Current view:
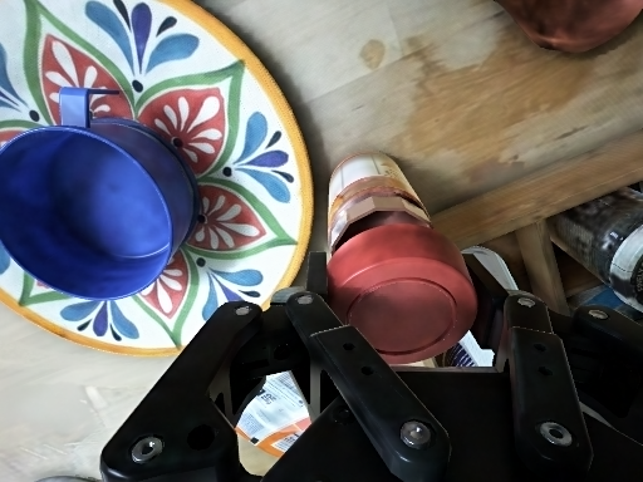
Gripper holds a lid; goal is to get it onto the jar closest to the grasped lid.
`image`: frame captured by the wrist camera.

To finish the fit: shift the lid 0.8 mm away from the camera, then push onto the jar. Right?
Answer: Not yet. That move goes the wrong way. Tilt the lid's rear end 4° right and 12° towards the camera, pivoting on its leading end. Shift the lid 0.8 mm towards the camera. Then guide it straight on.
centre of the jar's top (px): [386, 259]
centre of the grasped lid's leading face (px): [393, 282]
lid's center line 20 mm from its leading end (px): [401, 319]
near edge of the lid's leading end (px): [374, 226]
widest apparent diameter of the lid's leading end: 143 px
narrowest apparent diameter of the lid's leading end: 105 px
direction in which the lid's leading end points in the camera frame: [0.00, -0.59, 0.81]
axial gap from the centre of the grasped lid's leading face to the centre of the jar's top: 18.8 mm
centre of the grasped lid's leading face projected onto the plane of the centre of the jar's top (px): [386, 261]
